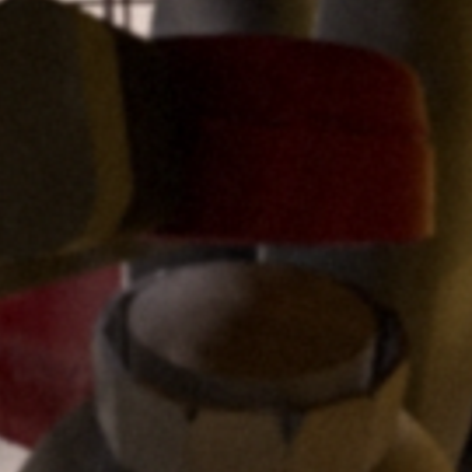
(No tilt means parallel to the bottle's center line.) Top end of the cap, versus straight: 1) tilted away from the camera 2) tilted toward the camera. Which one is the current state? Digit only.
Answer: 1
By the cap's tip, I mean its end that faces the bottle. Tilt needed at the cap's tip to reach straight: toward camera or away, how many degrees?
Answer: Away, 15°
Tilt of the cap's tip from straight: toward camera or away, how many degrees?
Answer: Toward, 15°
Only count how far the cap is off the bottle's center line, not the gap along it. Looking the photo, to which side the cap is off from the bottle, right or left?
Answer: Left
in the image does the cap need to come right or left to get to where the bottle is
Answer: right
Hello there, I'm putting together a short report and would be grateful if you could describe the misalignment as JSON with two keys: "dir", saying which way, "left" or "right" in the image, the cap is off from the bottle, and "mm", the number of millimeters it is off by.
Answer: {"dir": "left", "mm": 2.0}
